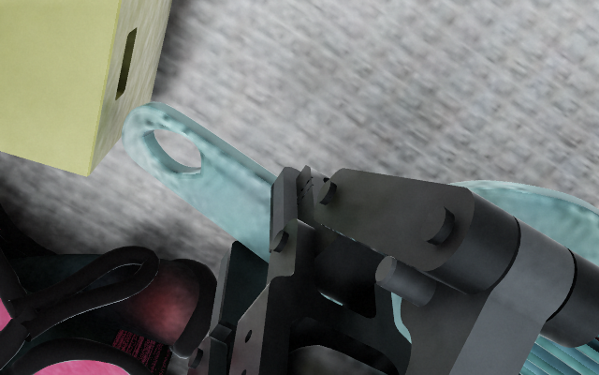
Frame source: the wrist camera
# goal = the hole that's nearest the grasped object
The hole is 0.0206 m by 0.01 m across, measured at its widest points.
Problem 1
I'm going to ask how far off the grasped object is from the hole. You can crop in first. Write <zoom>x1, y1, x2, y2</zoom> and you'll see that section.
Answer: <zoom>10, 0, 330, 320</zoom>
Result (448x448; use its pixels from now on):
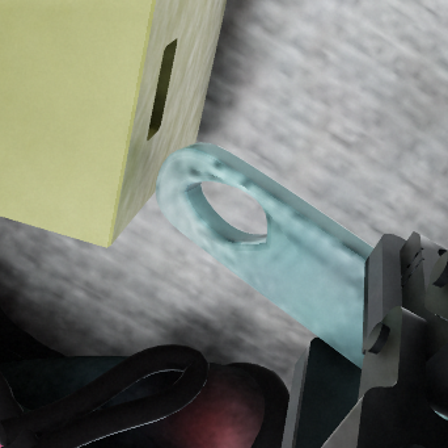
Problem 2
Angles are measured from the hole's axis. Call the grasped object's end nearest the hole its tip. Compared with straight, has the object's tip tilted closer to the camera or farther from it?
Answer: Farther from the camera.
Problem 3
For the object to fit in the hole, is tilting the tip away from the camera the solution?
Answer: No
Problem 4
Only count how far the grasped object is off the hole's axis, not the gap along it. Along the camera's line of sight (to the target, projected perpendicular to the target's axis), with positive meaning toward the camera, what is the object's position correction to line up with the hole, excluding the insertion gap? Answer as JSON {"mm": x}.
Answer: {"mm": 2.6}
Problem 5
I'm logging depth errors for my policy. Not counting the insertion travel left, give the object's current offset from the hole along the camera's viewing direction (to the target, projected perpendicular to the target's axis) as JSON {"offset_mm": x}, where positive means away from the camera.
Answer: {"offset_mm": 2.6}
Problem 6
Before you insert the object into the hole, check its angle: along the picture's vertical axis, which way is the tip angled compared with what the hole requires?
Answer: Up
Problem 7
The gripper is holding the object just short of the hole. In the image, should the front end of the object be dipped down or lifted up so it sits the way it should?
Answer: down
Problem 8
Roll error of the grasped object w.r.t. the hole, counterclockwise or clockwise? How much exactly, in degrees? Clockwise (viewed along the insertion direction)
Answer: clockwise, 2°
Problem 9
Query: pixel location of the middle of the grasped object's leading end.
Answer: [168, 163]
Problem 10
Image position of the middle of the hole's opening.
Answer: [162, 89]
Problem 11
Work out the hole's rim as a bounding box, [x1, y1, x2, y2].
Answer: [146, 36, 178, 143]
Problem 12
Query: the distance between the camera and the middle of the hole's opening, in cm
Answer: 19.7 cm
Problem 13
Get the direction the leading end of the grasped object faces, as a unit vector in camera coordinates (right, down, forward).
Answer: [-0.81, -0.58, 0.02]
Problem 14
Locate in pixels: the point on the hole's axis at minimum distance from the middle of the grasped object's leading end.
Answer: [185, 97]
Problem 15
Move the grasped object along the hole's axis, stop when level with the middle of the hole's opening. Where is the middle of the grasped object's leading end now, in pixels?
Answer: [146, 156]
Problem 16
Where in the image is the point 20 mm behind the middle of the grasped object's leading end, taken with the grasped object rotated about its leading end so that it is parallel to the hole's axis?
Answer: [260, 191]
